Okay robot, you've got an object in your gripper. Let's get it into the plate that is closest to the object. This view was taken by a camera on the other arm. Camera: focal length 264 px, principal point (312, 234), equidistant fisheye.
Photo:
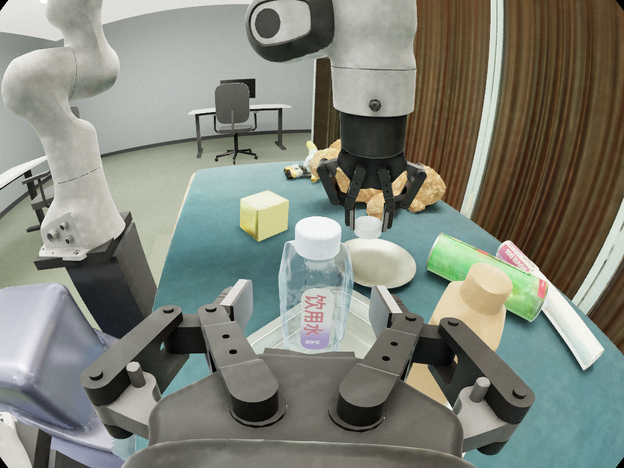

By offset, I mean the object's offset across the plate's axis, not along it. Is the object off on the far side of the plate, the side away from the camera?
No
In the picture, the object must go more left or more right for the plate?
More right
